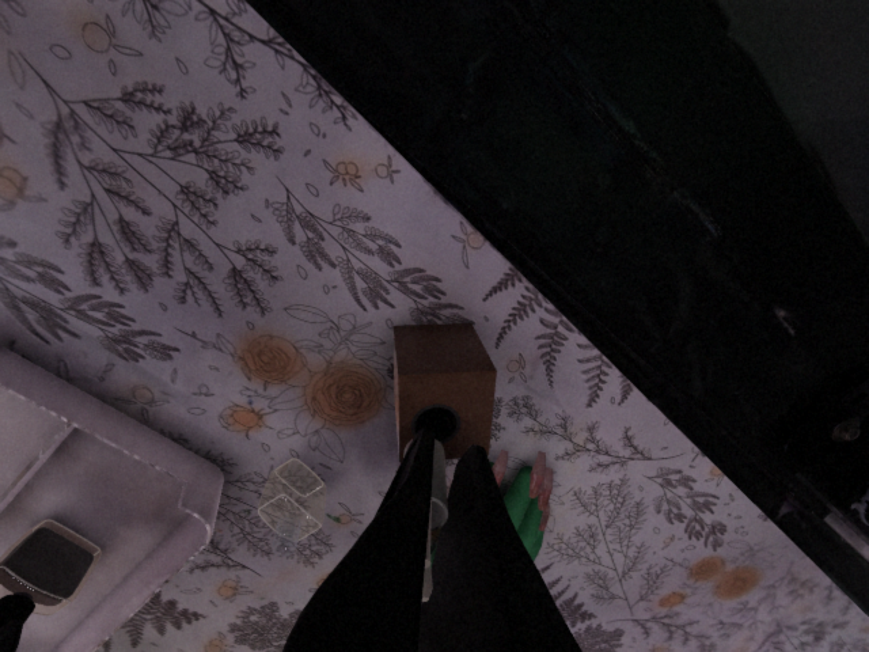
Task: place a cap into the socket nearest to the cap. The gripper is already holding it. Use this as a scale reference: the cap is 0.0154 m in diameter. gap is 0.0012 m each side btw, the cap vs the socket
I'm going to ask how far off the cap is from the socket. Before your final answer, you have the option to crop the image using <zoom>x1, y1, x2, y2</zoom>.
<zoom>360, 360, 500, 500</zoom>
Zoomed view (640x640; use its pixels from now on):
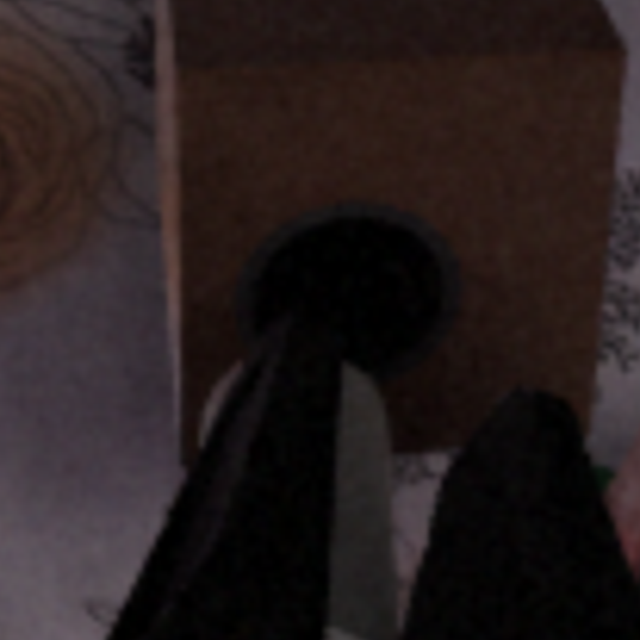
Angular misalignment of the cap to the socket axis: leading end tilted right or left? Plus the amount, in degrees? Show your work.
Leading end at (294, 418)
10 mm back along its center line: (294, 502)
If it were straight, that would be at (308, 503)
The difference has a component of 13.3 px left
At about 12.65 px/mm, that's 13.3 / 12.65 = 1.1 mm
Its tail end leans asin(1.1 / 10) = 6° that way, so its leading end points right
=> 6° right
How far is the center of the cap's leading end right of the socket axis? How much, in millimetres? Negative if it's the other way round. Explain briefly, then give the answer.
Leading end at (294, 418), socket at (348, 298)
Gap along the axis ≈ 15.8 mm
Pushed straight in, it lands at (275, 302)
Its miss has a component of 72.3 px left
Scale that way ≈ 10.92 px/mm
Offset = 72.3 / 10.92 = 6.6 mm
=> -6.6
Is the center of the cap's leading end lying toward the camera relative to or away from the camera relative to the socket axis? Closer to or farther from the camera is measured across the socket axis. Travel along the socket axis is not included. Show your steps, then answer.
Leading end at (294, 418), socket at (348, 298)
Gap along the axis ≈ 15.8 mm
Pushed straight in, it lands at (275, 302)
Its miss has a component of 10.8 px toward the camera
Scale that way ≈ 8.85 px/mm
Offset = 10.8 / 8.85 = 1.2 mm
=> Toward
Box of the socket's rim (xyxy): [251, 217, 444, 377]
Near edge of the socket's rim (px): (334, 219)
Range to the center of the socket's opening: 18.1 cm
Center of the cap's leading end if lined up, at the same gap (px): (373, 414)
